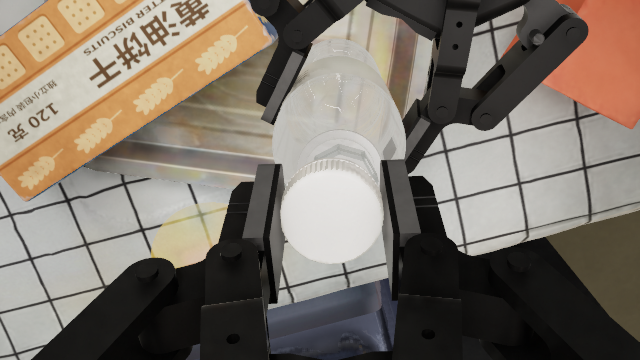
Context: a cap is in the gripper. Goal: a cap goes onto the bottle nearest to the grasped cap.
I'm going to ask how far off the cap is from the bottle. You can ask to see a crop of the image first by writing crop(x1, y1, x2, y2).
crop(190, 90, 400, 300)
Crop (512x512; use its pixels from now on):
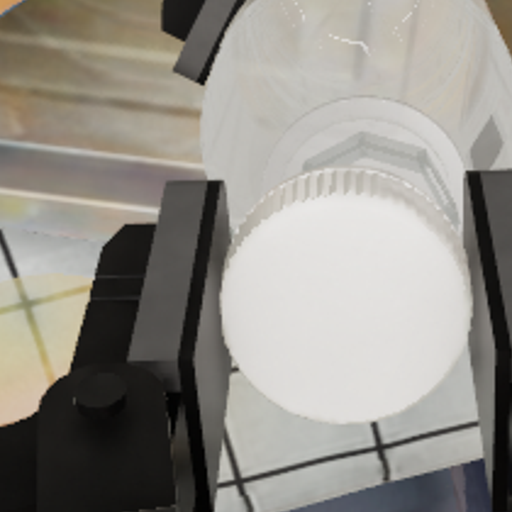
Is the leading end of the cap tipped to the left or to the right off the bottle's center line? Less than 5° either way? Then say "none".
none
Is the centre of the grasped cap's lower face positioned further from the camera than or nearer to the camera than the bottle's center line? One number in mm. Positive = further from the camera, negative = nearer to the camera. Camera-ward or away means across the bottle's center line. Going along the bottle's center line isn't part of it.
-3
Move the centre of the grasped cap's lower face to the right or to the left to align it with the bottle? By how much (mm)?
Right, 3 mm
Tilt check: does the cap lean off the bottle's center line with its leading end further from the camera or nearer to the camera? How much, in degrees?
Nearer, 1°
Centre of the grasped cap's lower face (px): (346, 276)
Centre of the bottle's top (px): (372, 230)
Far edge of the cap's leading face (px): (348, 384)
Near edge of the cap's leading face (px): (344, 162)
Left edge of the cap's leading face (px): (227, 277)
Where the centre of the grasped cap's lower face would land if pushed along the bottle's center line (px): (347, 212)
